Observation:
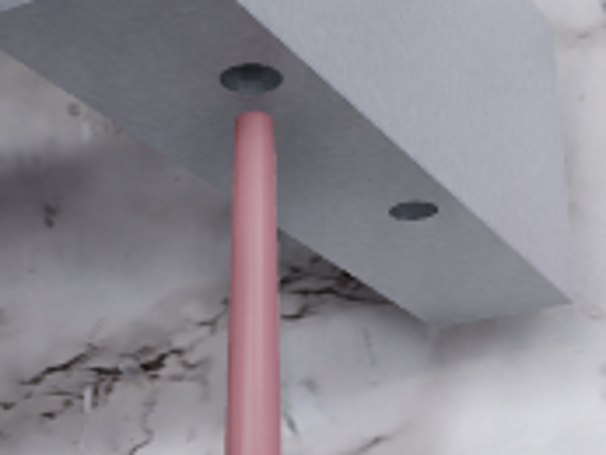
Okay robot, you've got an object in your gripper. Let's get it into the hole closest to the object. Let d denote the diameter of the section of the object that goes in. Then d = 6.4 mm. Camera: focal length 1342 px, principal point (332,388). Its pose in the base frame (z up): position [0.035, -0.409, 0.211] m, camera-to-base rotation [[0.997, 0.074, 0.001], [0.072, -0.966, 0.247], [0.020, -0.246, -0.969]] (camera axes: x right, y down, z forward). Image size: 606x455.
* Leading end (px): (254,115)
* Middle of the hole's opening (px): (251,79)
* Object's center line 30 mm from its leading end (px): (253,364)
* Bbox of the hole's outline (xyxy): [219, 64, 282, 93]
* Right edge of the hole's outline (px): (283,78)
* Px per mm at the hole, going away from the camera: 4.1
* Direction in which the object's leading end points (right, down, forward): [-0.01, -0.98, 0.18]
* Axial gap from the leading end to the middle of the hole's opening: 0.1 cm
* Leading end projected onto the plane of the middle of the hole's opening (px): (254,104)
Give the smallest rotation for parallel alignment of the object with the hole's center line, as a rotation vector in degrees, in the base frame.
[-4, 0, 1]
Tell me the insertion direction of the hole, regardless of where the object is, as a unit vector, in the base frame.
[-0.11, 0.99, 0.00]
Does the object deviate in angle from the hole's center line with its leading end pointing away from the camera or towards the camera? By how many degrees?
Towards, 4°
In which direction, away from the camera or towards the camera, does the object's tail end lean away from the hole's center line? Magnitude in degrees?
Away, 4°
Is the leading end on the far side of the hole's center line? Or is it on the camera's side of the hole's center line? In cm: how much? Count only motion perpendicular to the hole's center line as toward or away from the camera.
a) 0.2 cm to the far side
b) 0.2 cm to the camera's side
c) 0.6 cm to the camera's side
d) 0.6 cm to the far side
d
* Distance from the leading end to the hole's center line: 0.6 cm
